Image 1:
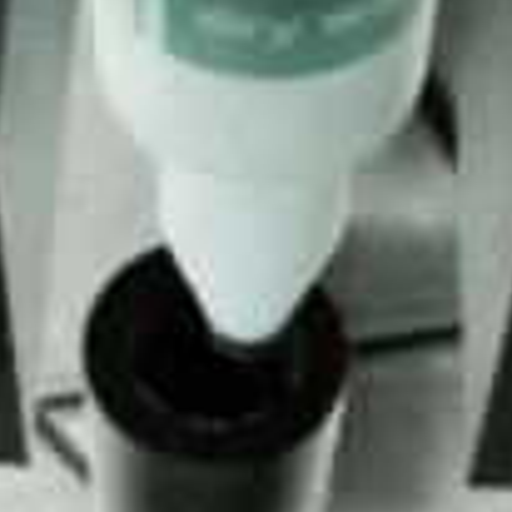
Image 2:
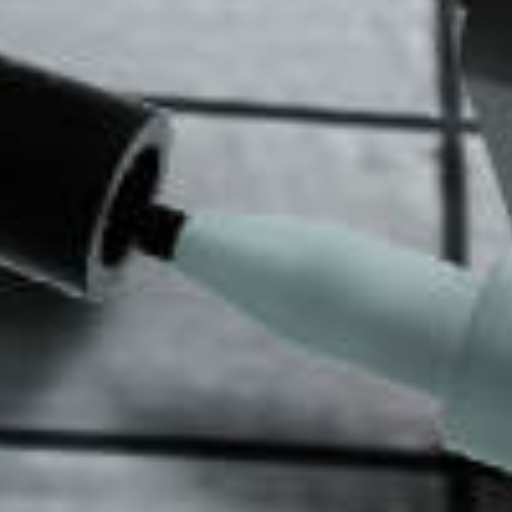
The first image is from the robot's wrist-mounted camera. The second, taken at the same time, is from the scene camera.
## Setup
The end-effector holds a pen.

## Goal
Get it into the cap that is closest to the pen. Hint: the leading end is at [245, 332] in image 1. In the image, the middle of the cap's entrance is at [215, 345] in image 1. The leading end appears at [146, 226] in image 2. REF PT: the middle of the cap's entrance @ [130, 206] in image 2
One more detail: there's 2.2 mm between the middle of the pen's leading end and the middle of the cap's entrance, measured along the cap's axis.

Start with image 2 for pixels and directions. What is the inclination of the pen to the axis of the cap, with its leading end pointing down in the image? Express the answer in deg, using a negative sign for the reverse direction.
1.2
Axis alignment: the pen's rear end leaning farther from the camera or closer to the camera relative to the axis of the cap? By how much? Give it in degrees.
Closer, 0.1°
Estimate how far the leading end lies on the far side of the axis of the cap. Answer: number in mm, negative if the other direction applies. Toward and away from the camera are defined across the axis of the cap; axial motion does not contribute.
-1.4
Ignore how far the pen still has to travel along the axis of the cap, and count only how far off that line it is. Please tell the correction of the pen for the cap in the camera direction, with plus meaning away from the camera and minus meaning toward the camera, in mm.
+1.4 mm
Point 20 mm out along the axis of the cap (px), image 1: [227, 149]
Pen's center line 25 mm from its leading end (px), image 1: [258, 79]
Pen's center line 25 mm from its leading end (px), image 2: [451, 335]
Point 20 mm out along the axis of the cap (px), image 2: [368, 297]
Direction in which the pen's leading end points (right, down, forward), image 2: [-0.91, -0.33, 0.27]
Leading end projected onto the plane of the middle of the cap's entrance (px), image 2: [121, 216]
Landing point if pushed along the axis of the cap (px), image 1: [244, 351]
